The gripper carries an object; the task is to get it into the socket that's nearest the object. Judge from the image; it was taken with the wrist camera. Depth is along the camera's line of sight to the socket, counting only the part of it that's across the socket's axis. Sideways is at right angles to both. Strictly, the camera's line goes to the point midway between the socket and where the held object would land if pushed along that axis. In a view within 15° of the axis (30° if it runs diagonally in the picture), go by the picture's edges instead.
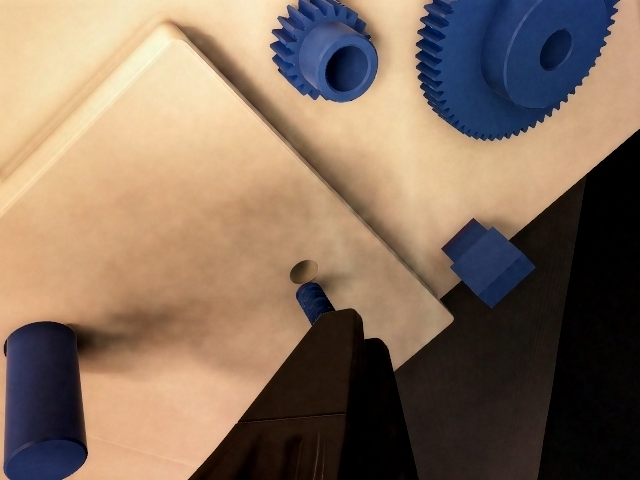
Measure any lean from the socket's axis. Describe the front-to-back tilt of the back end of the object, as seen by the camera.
Leaning toward the camera

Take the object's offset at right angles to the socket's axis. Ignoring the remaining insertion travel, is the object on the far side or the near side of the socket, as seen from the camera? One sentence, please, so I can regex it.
It is on the far side.
